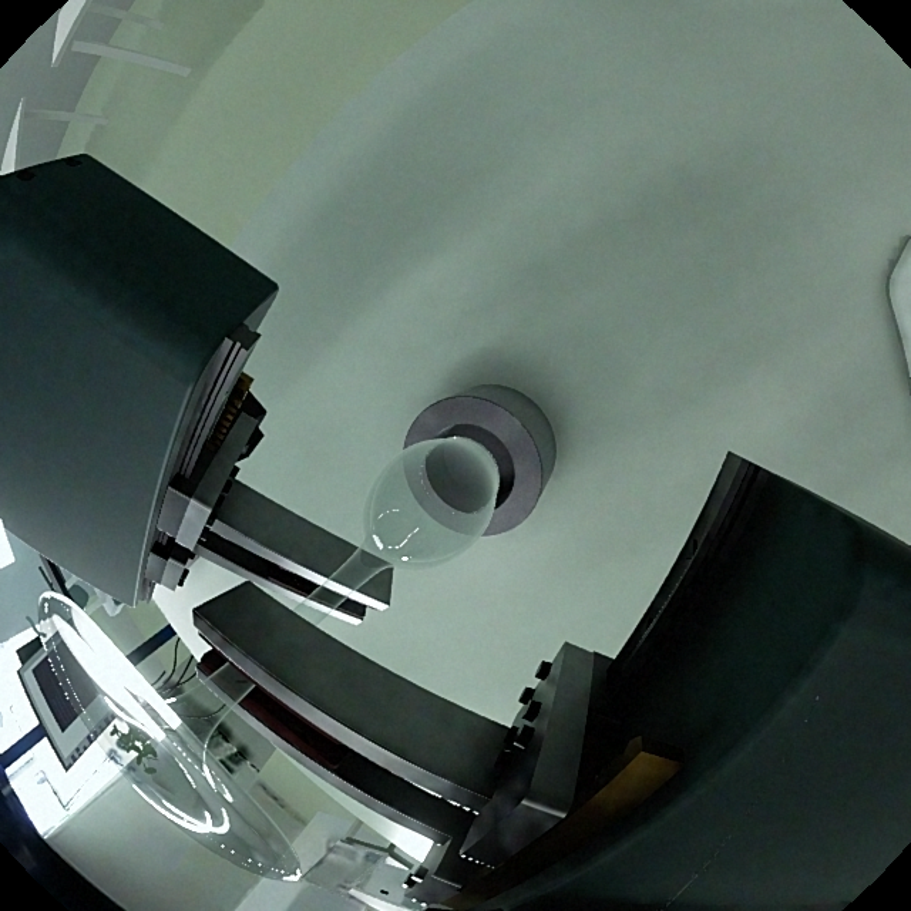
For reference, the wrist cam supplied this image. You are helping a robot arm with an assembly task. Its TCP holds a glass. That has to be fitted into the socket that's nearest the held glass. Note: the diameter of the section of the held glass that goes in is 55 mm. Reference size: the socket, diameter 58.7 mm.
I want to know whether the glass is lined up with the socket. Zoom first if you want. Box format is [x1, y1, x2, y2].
[240, 320, 620, 700]
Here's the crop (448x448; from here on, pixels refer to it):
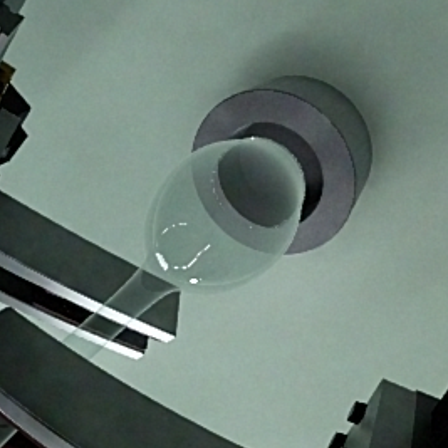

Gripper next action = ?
Swing the glass's back end 7° left and 7° down in the image, pivoting on its leading end. Move the glass 3 mm right and 2 mm up in the image. Then guide it straight in.

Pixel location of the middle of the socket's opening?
(268,177)

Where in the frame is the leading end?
(257,185)

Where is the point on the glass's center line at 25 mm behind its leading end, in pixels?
(243,197)

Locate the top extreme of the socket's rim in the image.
(269,122)

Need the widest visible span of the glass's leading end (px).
97

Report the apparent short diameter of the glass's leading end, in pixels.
90

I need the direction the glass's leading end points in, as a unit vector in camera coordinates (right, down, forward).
[0.27, -0.18, 0.95]

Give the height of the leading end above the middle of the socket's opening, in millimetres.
8

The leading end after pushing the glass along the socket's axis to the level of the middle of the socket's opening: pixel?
(263,179)
